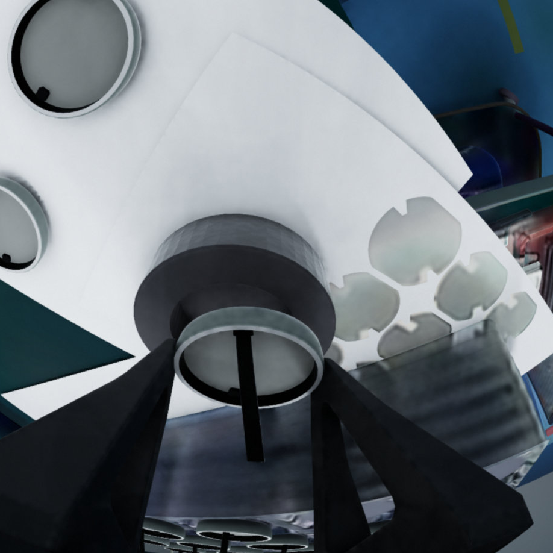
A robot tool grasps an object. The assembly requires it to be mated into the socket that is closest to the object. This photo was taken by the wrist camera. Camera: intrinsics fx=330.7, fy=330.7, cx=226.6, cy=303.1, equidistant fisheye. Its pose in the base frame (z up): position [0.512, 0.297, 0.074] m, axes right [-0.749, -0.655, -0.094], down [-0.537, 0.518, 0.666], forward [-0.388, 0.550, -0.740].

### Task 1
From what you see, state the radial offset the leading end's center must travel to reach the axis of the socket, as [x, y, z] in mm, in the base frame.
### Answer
[-1.6, 12.2, 0.0]

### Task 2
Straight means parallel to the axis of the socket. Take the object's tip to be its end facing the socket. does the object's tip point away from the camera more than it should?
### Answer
no

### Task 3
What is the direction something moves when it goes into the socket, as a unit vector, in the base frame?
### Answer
[0.00, 0.00, -1.00]

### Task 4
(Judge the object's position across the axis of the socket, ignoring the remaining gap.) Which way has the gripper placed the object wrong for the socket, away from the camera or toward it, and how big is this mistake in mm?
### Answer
Toward the camera, 10 mm.

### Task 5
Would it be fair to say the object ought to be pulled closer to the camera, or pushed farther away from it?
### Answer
pushed

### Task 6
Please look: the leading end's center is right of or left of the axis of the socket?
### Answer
right

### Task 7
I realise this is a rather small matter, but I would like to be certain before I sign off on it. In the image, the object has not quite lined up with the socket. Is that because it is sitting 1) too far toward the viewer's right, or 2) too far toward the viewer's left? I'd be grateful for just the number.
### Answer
1

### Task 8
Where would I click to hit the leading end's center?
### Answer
[249, 352]

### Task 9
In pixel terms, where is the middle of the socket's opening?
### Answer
[232, 333]

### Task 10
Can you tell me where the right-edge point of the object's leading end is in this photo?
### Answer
[317, 357]

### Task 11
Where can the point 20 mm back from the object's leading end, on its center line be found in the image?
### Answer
[245, 405]

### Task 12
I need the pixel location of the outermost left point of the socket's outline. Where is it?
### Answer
[169, 327]

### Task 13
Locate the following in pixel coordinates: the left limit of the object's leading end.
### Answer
[181, 344]

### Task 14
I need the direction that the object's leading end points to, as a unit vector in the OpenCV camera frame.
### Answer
[0.11, -0.71, 0.70]

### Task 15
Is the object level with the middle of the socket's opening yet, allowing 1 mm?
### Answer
no

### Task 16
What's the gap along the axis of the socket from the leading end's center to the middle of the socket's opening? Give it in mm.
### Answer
17 mm

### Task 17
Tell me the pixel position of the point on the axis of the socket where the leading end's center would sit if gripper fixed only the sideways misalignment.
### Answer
[228, 369]

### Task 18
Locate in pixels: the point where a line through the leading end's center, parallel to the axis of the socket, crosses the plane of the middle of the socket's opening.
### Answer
[251, 315]
